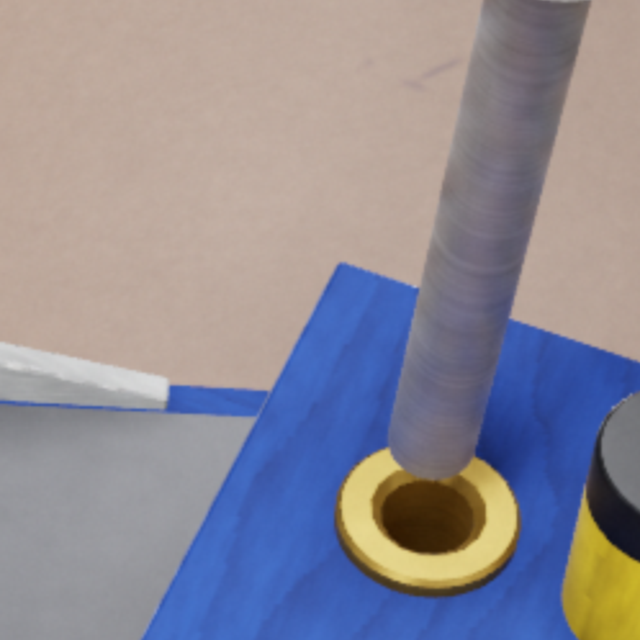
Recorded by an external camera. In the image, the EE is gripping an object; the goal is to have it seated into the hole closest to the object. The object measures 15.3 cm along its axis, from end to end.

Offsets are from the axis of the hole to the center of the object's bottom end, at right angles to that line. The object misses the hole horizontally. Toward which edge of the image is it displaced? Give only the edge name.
left

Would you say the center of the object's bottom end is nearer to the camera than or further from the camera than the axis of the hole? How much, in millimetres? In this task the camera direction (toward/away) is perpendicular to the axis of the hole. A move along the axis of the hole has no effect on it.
further, 3 mm

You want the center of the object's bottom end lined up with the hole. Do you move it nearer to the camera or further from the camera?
nearer

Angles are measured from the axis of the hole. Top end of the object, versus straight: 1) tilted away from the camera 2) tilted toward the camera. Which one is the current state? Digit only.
2

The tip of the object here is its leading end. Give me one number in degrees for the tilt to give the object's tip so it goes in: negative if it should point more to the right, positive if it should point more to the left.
-2°
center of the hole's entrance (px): (428, 510)
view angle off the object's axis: 33°
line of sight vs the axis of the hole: 40°
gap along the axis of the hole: 4 mm
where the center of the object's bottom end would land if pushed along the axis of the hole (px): (423, 484)
